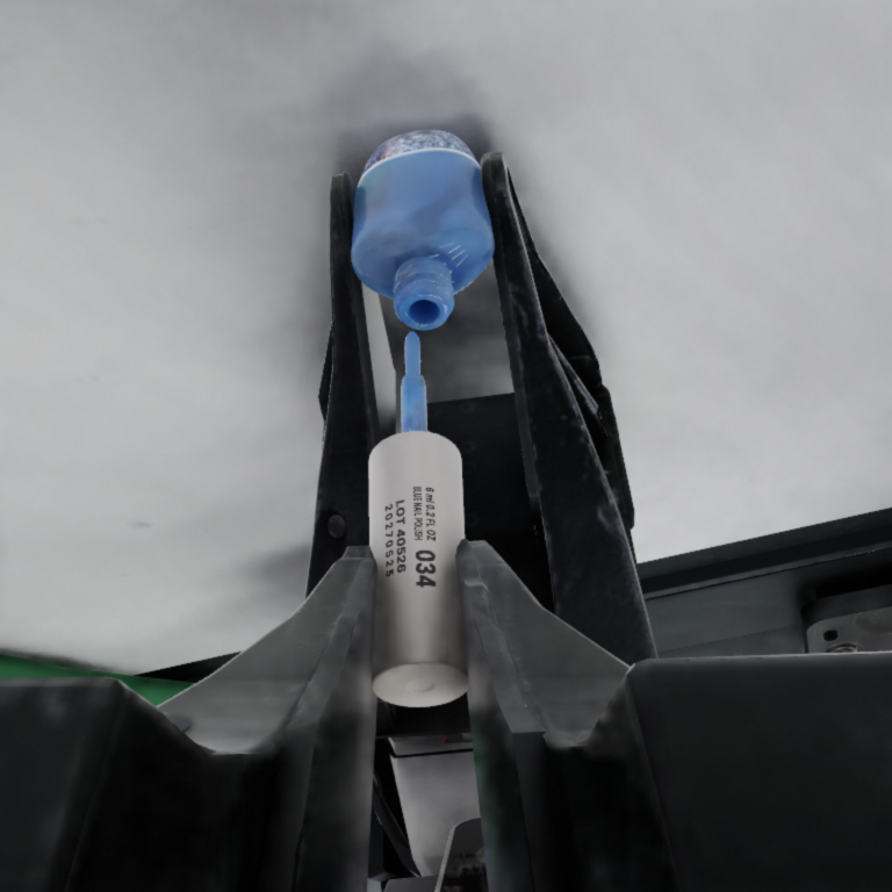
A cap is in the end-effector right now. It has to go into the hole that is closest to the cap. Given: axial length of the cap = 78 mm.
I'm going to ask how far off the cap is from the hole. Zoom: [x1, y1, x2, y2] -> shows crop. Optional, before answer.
[320, 240, 520, 440]
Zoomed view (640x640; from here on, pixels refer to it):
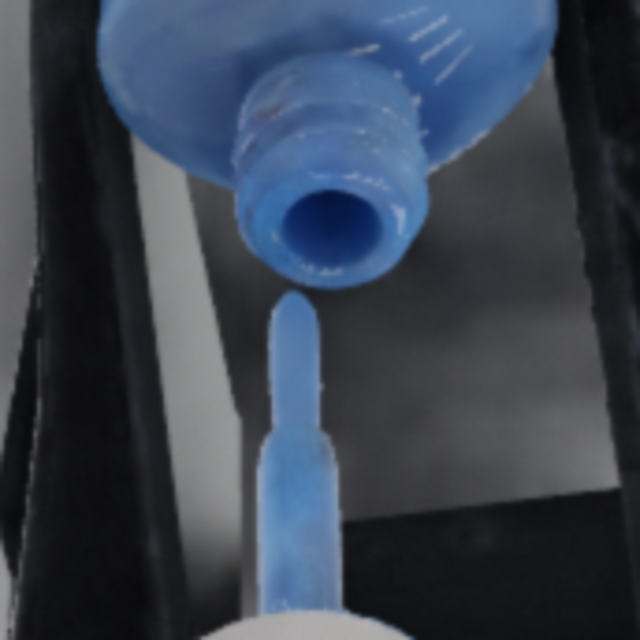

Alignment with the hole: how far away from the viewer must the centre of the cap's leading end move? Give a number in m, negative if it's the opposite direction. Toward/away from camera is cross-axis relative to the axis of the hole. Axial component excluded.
-0.0019

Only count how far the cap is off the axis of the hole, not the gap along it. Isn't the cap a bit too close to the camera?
No

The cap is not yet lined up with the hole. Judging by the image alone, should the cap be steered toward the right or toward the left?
Toward the right

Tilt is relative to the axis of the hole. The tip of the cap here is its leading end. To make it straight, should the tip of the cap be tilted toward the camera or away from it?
The tip should be tilted 2° toward the camera.

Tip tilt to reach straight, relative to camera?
2° toward the camera.
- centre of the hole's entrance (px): [331, 229]
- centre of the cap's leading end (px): [293, 299]
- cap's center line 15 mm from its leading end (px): [297, 465]
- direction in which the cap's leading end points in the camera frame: [-0.04, -0.75, 0.66]
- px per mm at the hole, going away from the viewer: 11.7
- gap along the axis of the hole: 0.0044 m
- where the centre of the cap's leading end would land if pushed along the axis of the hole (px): [292, 253]
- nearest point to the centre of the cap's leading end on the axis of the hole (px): [333, 276]
